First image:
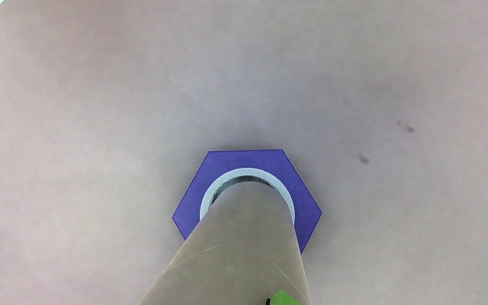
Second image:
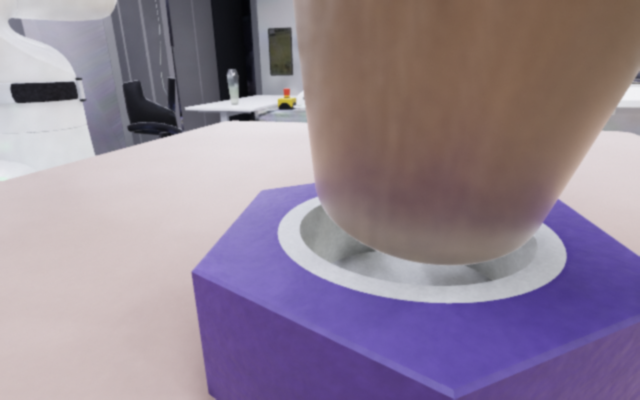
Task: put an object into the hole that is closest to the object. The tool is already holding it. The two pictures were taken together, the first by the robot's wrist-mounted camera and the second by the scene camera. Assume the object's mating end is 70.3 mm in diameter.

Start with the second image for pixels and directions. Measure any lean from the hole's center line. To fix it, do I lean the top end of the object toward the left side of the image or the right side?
Left side
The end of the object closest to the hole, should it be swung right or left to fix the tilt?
It should be swung right.
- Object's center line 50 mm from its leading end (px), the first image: (244, 252)
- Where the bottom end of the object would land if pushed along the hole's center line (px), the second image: (420, 224)
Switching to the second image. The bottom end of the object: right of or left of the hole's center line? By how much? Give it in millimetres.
Right, 2.8 mm
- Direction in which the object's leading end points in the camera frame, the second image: [0.02, 0.76, 0.65]
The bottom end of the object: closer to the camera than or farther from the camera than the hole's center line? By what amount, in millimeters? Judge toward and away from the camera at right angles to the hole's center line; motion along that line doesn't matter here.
Farther, 1.3 mm
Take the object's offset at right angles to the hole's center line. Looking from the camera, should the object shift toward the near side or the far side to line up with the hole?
Near side
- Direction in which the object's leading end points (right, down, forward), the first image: [0.12, -0.25, 0.96]
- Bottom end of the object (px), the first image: (251, 217)
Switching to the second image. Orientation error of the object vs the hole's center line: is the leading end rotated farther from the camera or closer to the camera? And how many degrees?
Farther, 21 degrees
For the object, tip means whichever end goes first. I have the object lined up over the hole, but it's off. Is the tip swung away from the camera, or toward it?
Away from the camera.
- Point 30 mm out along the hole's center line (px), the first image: (248, 219)
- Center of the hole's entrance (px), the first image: (247, 215)
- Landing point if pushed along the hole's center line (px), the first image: (250, 215)
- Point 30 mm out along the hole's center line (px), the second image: (417, 131)
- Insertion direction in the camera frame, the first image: [-0.01, 0.09, 1.00]
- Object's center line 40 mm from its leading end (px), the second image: (449, 54)
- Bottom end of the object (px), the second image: (423, 184)
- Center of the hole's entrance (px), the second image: (411, 225)
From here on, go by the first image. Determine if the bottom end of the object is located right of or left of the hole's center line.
Right
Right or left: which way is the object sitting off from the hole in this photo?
right
